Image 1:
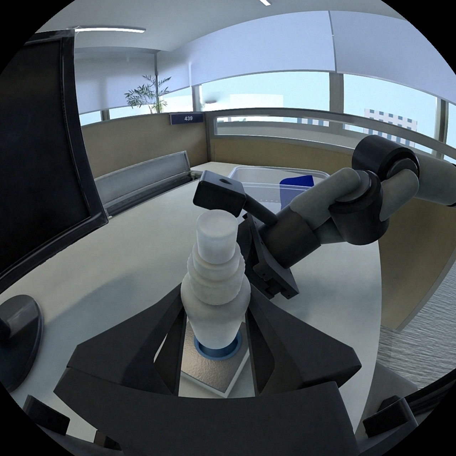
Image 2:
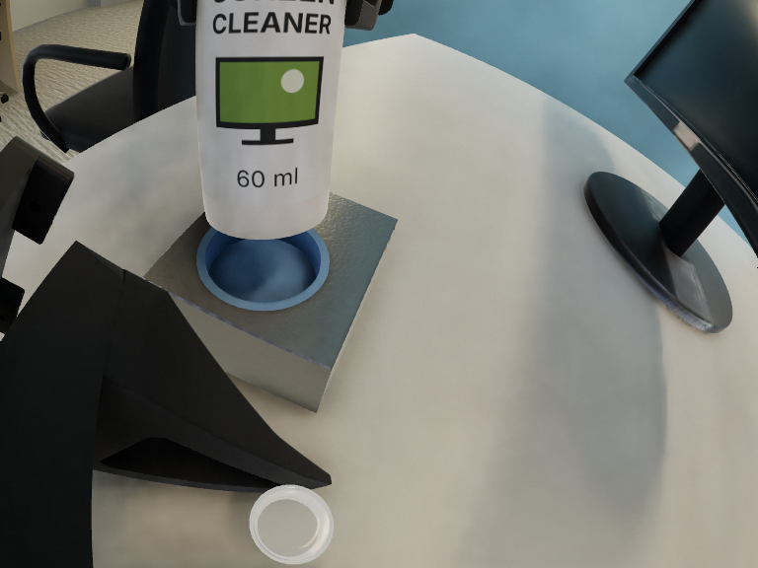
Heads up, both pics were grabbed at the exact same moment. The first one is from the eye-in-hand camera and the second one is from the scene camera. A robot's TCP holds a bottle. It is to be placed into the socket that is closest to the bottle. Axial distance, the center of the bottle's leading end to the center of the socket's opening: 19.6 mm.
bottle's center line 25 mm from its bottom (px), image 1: [215, 320]

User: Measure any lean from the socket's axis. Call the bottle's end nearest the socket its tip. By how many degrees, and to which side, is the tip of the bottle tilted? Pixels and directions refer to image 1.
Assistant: 3° to the left

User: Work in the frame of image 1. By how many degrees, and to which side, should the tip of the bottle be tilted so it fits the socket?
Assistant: 3° to the right
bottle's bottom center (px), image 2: [266, 208]
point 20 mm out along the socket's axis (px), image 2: [266, 207]
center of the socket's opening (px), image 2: [263, 254]
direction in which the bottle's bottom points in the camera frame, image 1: [-0.06, 0.72, 0.69]

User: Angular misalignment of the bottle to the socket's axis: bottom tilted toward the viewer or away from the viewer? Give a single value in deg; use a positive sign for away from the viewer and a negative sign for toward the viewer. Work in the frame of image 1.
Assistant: 14

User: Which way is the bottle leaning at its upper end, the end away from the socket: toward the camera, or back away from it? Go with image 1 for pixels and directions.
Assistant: Toward the camera
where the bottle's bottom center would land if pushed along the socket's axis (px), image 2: [263, 254]
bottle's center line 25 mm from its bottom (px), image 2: [266, 125]

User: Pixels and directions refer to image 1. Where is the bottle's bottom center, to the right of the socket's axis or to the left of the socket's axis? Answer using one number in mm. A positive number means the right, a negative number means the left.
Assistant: 0
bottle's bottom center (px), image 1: [215, 329]
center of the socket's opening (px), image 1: [217, 338]
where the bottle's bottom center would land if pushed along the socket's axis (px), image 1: [217, 338]

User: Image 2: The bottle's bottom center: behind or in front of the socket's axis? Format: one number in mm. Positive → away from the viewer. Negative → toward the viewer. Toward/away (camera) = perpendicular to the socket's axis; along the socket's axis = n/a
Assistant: 0

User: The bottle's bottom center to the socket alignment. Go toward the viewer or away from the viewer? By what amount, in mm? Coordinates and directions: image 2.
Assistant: 0 mm
